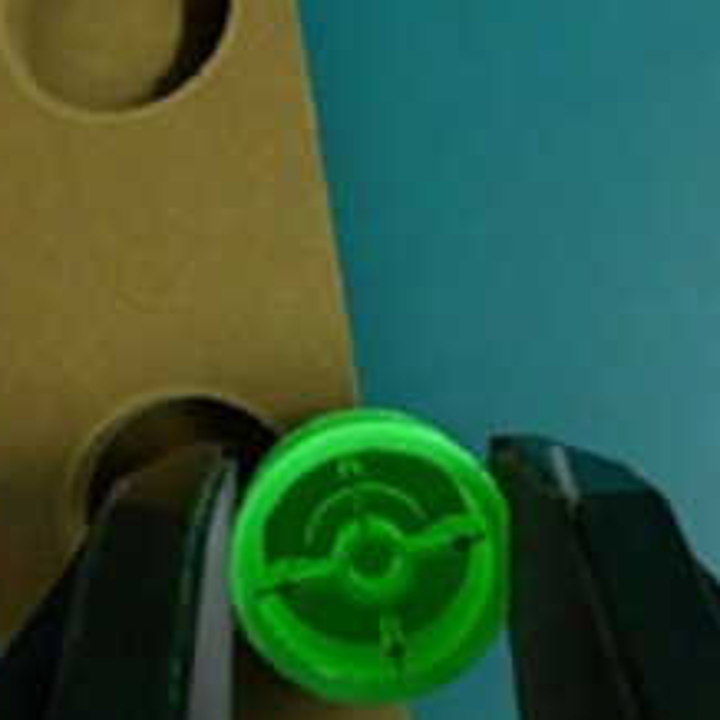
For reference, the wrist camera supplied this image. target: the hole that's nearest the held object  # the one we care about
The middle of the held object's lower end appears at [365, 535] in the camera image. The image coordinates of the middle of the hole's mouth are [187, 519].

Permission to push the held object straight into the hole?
No. Swing the held object's rear end 5° up in the image, pivoting on its leading end. Shift the held object 19.4 mm left and 1.1 mm up in the image. Then guide it straight in.
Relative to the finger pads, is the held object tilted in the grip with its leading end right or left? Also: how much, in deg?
0°
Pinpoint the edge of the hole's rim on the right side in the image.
[310, 519]
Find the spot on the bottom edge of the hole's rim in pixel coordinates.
[188, 640]
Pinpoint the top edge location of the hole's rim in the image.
[186, 395]
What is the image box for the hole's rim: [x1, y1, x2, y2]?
[67, 395, 310, 640]
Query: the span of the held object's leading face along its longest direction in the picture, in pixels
252
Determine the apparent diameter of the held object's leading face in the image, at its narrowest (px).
245
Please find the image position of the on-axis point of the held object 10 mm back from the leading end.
[371, 554]
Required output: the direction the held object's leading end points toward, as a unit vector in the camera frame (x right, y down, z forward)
[-0.02, -0.06, 1.00]
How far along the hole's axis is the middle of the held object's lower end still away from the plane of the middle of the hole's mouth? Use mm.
Can't tell exactly from nearly end-on: roughly 3 to 16 mm. A look from the side would help.
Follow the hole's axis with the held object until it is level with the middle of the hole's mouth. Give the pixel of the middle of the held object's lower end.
[364, 529]
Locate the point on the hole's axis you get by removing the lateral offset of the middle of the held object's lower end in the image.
[180, 523]
